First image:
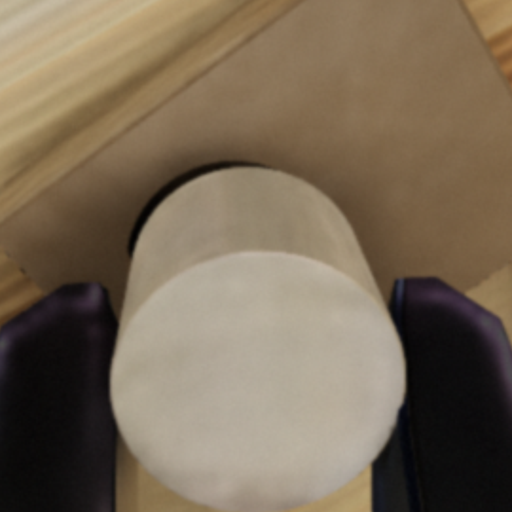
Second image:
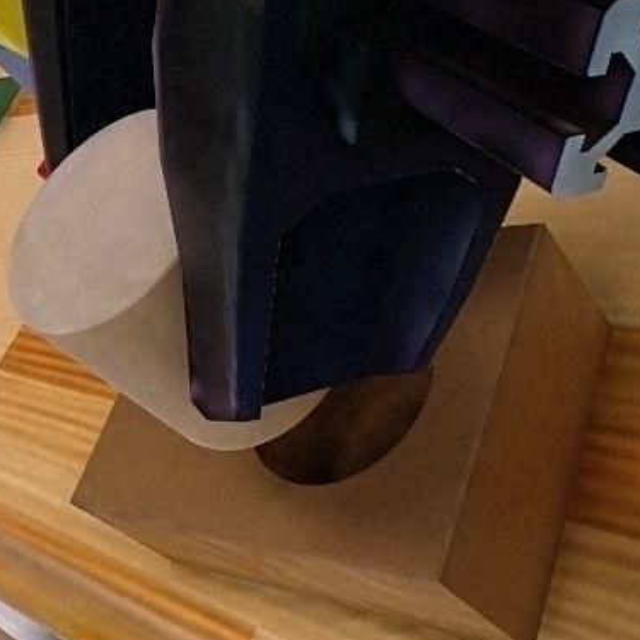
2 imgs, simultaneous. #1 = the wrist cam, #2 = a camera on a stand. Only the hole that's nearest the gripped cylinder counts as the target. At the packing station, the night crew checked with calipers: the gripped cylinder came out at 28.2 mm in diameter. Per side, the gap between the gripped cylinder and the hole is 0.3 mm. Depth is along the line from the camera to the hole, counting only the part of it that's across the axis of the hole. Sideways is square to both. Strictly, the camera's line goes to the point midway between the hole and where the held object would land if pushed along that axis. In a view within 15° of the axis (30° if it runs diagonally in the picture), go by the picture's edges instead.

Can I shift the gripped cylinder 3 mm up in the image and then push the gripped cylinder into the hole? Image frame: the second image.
No. Swing the gripped cylinder's rear end 5° away from the camera, pivoting on its leading end. Then make that move, and slide it straight in.
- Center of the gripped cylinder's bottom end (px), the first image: (248, 278)
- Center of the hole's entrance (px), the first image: (232, 264)
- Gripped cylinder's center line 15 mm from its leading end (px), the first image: (253, 328)
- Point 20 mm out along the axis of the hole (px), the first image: (253, 319)
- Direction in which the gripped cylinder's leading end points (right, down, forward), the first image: [-0.11, -0.42, 0.90]
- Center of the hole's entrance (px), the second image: (335, 387)
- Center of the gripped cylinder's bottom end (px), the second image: (254, 348)
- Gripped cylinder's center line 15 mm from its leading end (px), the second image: (185, 287)
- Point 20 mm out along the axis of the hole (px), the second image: (250, 309)
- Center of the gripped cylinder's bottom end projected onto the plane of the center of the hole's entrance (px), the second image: (317, 403)
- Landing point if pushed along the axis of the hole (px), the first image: (233, 241)
